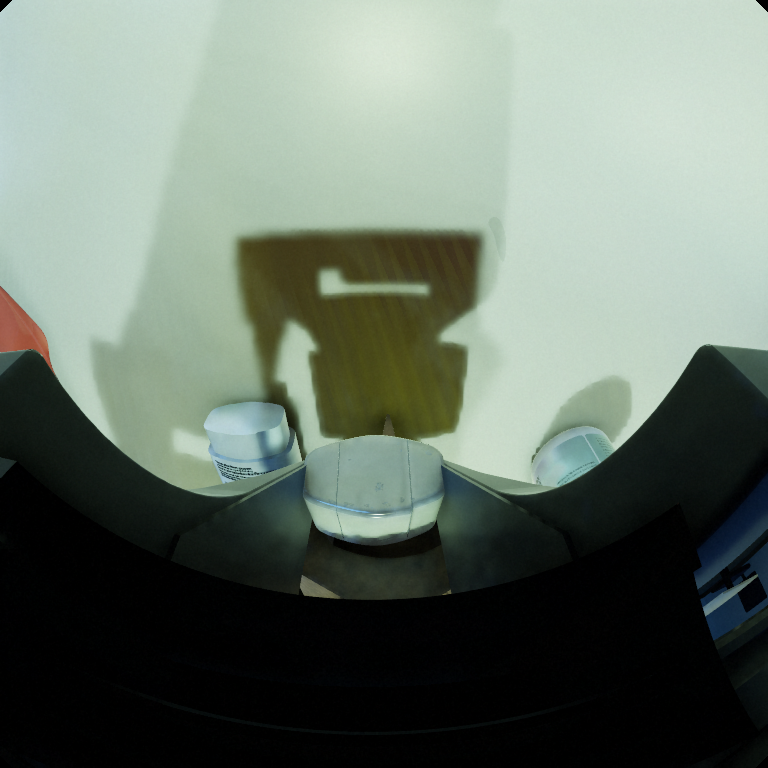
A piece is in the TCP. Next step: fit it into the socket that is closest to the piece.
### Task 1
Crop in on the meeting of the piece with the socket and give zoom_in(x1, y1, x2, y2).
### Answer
zoom_in(240, 340, 510, 610)
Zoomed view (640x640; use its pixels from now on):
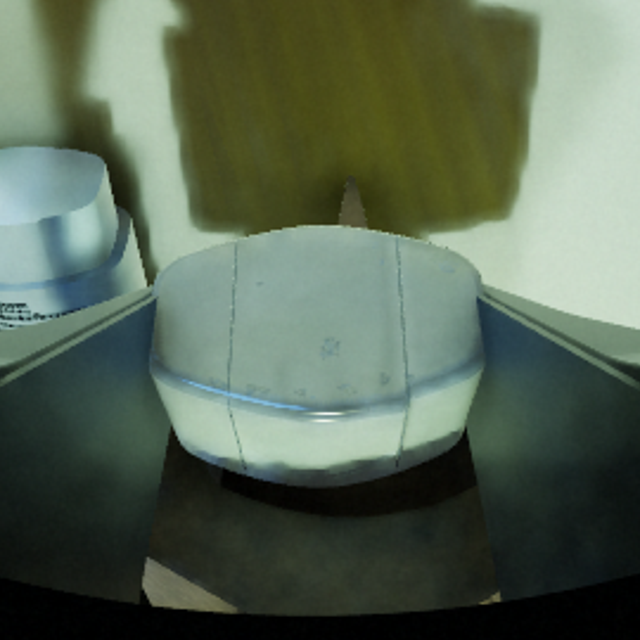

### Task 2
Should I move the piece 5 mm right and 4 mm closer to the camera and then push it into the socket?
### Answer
Not yet. Swing the piece's rear end 13° farther from the camera, pivoting on its leading end. Then make that move, and slide it straight in.
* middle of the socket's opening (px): (355,431)
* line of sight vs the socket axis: 35°
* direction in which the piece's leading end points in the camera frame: [0.00, 0.69, 0.73]
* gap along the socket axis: 5 mm
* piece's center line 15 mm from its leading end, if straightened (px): (315,333)
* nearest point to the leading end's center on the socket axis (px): (355,413)
